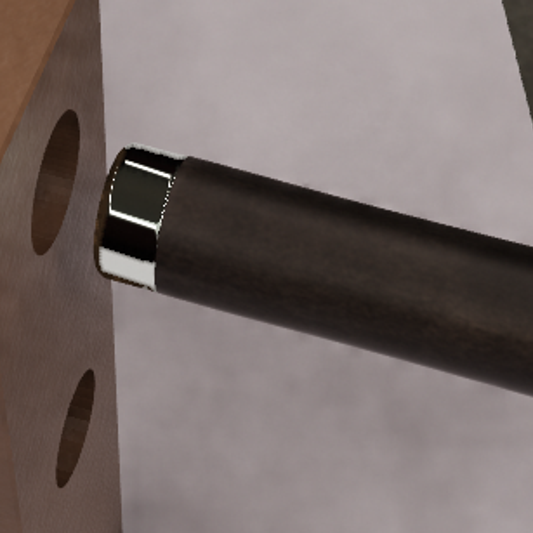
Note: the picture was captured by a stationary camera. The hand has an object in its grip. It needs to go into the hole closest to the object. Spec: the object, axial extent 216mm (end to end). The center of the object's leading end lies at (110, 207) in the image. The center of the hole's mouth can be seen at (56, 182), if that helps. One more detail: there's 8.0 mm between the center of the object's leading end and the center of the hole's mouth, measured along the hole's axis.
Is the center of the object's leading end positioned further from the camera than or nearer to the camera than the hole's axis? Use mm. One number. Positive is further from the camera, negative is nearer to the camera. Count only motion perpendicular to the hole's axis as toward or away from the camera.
0.5
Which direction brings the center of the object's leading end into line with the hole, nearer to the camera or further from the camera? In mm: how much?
Nearer, 0.5 mm
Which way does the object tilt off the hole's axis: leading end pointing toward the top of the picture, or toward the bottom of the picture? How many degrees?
Up, 1 degree
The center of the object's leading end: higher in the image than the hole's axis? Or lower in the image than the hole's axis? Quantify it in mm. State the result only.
Lower, 1.7 mm
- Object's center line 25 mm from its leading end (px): (290, 251)
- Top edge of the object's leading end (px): (126, 140)
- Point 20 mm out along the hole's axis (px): (198, 215)
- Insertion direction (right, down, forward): [-0.95, -0.23, 0.21]
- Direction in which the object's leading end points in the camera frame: [-0.95, -0.24, 0.20]
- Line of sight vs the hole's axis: 76 degrees
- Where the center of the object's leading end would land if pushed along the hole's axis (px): (54, 194)
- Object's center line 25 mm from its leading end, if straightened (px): (290, 249)
